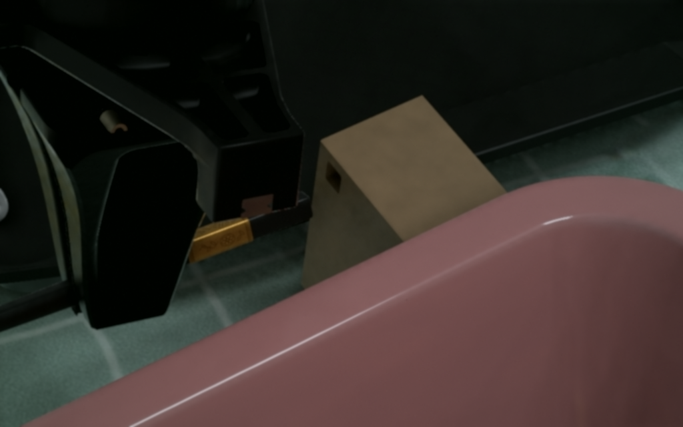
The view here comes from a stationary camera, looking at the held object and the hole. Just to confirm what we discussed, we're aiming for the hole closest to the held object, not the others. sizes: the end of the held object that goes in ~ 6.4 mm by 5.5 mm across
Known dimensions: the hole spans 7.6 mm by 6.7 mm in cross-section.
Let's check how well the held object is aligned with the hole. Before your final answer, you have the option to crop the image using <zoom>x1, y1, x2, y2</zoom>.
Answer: <zoom>220, 120, 360, 260</zoom>
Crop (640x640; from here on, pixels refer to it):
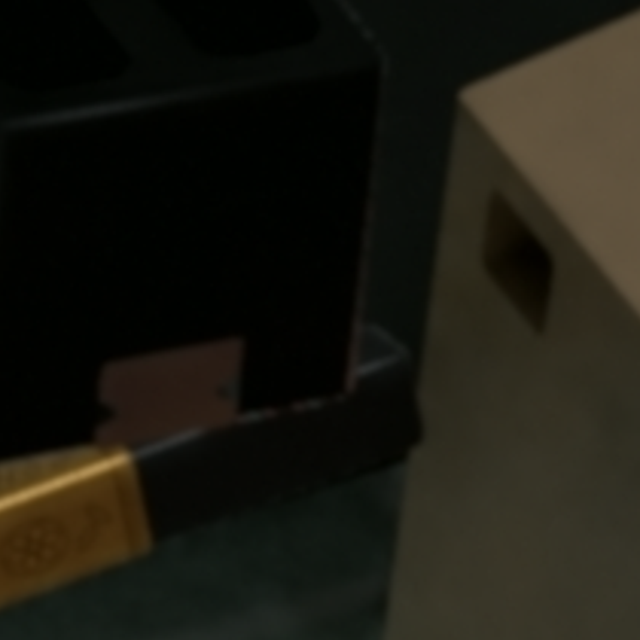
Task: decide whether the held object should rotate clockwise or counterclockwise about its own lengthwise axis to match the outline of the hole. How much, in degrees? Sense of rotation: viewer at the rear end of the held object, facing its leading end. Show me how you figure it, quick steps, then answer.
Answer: Across its leading end, its midline runs from (393, 332) to (413, 430)
Matched to the hole, that would run from (405, 348) to (401, 415)
So it's rolled about 29° counterclockwise
So: 29° clockwise
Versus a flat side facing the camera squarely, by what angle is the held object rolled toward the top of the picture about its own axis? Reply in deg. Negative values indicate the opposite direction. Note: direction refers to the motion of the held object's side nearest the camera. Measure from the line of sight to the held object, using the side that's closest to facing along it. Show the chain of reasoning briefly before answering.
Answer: Across its leading end, its midline runs from (393, 332) to (413, 430)
Square to the camera, that would run from (384, 330) to (423, 433)
So it's rolled about 27° toward the bottom of the picture
So: -27
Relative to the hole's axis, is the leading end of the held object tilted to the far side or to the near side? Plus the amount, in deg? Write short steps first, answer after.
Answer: If it were straight, the held object would be seen about 66° from end-on
It's seen about 73° from end-on
Its rear end leans 73 - 66 = 7° to the far side, so its leading end points to the near side
So: 7° to the near side
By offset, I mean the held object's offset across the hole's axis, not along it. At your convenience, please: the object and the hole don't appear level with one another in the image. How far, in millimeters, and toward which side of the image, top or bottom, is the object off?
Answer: Toward the bottom, 3.6 mm
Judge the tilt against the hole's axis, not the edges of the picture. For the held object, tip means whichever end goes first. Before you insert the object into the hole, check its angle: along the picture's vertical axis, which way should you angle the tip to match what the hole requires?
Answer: Up
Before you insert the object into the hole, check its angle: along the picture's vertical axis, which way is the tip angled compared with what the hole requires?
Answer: Down
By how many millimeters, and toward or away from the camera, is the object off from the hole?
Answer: 3.8 mm away from the camera.
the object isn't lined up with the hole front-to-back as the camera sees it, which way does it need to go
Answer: forward, toward the camera
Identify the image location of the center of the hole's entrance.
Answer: (517, 262)
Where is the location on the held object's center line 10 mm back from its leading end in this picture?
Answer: (248, 439)
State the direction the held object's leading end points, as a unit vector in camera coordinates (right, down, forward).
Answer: [0.89, -0.34, 0.31]
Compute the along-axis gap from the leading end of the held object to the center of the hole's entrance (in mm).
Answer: 8.0
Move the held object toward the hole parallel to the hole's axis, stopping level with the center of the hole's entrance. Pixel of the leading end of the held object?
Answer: (518, 329)
